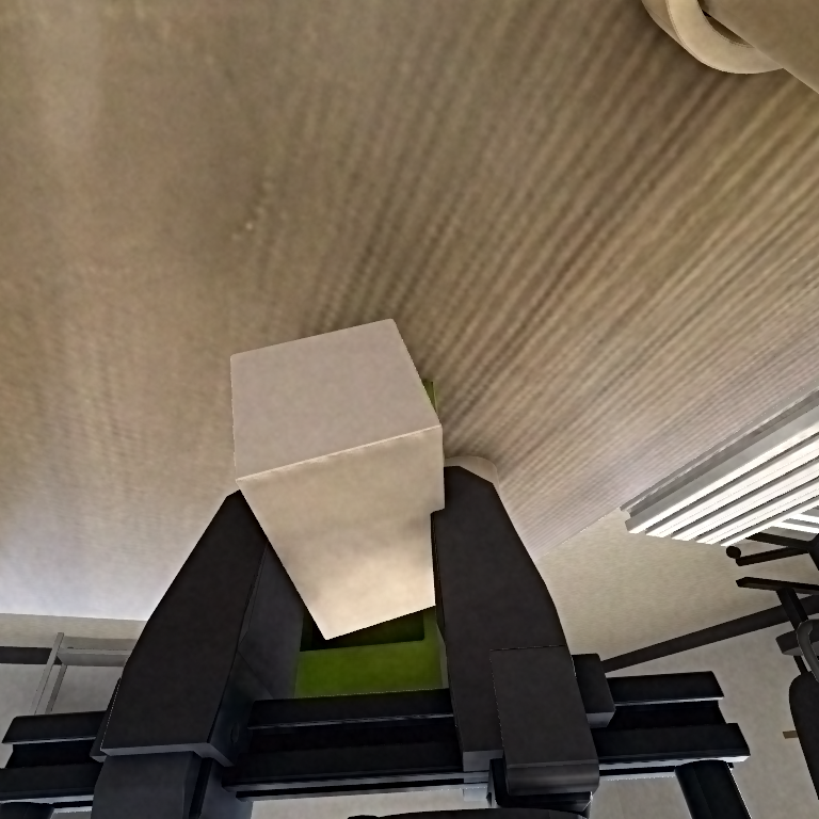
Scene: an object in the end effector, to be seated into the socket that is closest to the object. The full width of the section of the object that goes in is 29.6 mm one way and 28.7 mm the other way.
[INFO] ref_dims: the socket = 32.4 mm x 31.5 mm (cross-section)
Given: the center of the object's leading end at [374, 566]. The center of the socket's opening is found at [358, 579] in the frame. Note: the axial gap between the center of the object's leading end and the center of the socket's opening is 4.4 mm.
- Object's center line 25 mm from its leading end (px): [360, 513]
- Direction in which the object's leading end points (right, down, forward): [0.07, 0.69, 0.72]
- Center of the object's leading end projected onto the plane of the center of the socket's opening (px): [378, 572]
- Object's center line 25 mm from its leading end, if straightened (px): [349, 526]

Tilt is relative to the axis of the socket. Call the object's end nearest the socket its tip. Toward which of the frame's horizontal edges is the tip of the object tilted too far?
Toward the bottom edge

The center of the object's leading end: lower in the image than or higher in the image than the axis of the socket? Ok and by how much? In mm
1.6 mm higher

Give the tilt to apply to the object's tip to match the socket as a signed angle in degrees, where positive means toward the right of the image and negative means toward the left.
+5°

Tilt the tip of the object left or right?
Right

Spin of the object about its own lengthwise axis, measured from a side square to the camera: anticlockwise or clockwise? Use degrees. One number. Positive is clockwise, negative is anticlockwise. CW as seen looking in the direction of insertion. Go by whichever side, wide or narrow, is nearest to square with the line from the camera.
1

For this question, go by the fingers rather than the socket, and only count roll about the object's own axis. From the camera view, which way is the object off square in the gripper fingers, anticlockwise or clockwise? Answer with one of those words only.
anticlockwise

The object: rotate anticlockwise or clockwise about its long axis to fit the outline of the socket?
Clockwise

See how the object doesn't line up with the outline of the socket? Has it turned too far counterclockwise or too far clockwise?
counterclockwise
